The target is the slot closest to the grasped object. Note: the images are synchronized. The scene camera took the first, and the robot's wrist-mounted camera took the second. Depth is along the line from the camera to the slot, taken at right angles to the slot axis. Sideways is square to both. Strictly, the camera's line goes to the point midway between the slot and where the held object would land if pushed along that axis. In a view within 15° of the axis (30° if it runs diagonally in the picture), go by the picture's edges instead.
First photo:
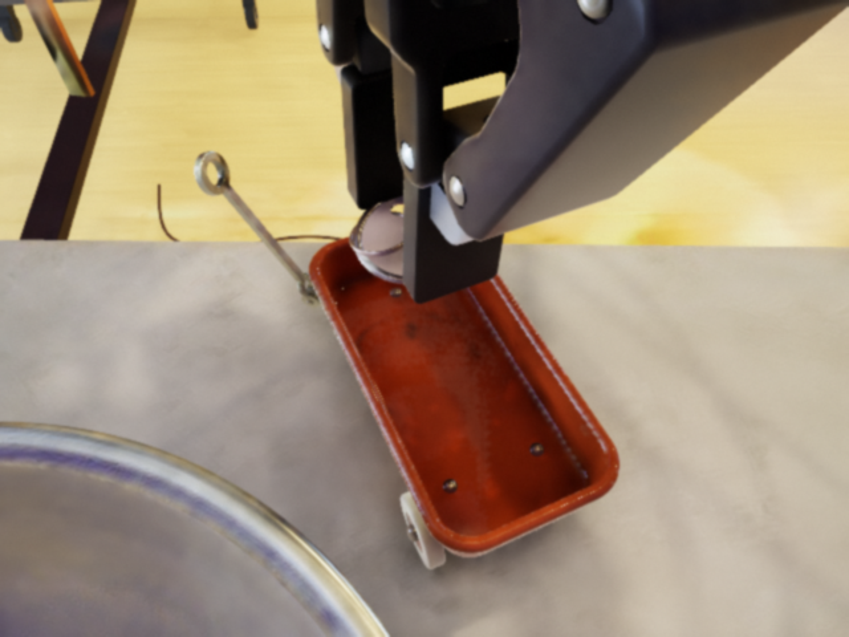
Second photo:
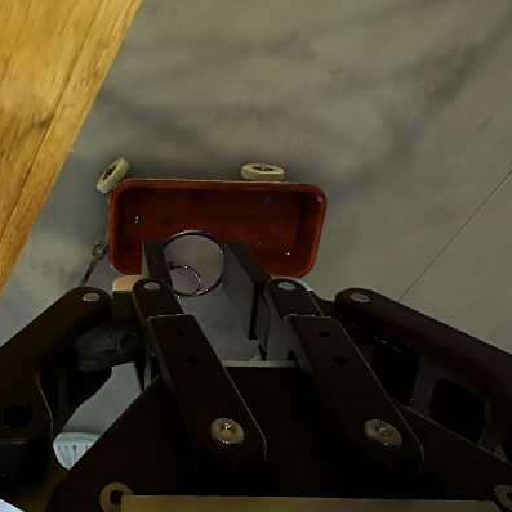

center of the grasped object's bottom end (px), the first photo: (414, 237)
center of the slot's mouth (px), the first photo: (449, 351)
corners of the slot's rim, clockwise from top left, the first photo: (310, 255), (446, 209), (622, 471), (453, 549)
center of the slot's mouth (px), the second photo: (215, 232)
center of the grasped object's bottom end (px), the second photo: (188, 263)
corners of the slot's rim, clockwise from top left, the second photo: (116, 186), (325, 191), (307, 276), (113, 271)
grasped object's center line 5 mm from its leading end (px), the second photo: (190, 269)
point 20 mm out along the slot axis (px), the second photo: (225, 251)
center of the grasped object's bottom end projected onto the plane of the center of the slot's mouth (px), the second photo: (178, 235)
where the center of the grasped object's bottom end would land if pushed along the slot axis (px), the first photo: (416, 307)

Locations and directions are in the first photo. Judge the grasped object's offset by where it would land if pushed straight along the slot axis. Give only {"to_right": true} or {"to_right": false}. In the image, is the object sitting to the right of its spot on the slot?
{"to_right": false}

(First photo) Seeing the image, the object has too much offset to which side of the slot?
The left

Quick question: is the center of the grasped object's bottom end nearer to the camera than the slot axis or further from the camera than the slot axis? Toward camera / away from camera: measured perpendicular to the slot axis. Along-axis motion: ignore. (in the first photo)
further

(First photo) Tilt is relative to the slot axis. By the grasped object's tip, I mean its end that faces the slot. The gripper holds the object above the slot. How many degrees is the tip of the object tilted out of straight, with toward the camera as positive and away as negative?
-1.8°

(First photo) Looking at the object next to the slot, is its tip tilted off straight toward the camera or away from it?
Its tip is tilted off away from the camera.

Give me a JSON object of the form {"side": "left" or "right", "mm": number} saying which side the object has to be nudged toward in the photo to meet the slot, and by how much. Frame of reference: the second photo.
{"side": "right", "mm": 16.2}

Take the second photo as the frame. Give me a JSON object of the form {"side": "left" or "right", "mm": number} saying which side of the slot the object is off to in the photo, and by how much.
{"side": "left", "mm": 16.2}
